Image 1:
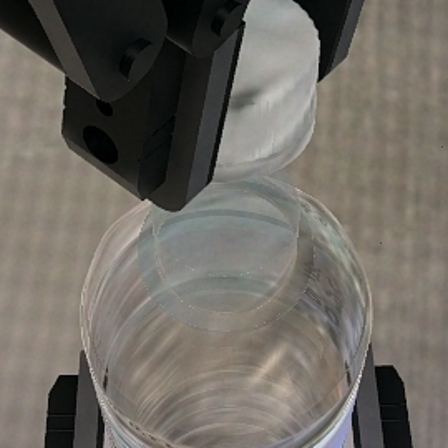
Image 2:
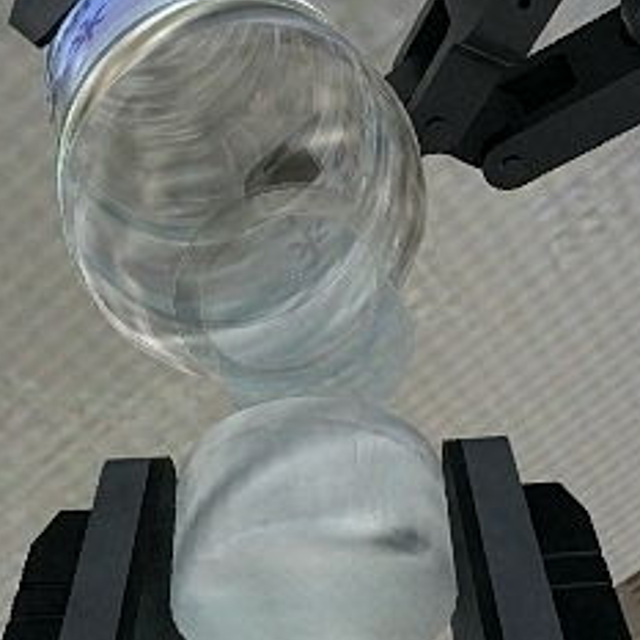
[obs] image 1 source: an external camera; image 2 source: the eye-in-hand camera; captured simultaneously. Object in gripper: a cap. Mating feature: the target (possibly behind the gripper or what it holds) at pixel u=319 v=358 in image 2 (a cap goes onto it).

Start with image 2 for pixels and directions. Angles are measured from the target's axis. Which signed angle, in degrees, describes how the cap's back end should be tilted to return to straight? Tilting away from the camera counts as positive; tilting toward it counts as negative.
-5°

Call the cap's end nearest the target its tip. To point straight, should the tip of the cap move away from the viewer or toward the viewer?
away

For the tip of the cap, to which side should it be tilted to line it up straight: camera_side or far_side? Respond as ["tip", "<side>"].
["tip", "far_side"]

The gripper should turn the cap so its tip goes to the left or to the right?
So the tip goes to the left.

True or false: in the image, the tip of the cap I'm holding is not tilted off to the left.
True

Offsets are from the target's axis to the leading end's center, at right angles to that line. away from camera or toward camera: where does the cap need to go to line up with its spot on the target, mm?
toward camera, 4 mm

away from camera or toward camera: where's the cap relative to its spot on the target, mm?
away from camera, 4 mm

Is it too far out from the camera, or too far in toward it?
Too far out from the camera, 4 mm.

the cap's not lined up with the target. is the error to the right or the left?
to the left

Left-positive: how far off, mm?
7 mm

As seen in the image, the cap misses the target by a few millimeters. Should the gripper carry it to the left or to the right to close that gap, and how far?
To the right, 7 mm
